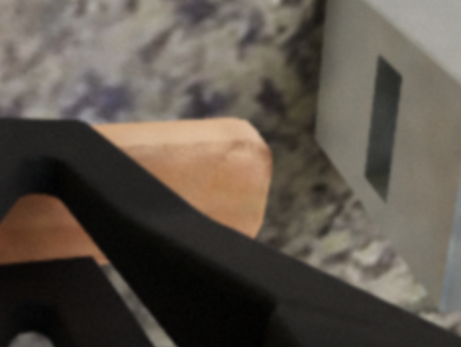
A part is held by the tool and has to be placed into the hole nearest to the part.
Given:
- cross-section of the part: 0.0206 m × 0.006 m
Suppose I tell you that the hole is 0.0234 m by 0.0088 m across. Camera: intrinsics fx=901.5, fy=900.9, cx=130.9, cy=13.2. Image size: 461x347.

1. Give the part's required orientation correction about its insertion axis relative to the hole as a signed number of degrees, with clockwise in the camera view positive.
-3°
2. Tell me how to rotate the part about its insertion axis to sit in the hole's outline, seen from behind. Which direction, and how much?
Counterclockwise, 3 degrees
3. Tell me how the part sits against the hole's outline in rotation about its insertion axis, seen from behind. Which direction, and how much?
Clockwise, 3 degrees
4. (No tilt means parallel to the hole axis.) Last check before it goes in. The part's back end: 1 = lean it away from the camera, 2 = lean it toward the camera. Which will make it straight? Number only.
1
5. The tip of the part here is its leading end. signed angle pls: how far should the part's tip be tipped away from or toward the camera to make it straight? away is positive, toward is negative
-6°
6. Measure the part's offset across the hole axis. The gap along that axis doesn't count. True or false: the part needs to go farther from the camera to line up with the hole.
True
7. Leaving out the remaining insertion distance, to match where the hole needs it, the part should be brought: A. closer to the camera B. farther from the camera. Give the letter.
B
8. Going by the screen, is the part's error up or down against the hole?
The error is down on the screen.
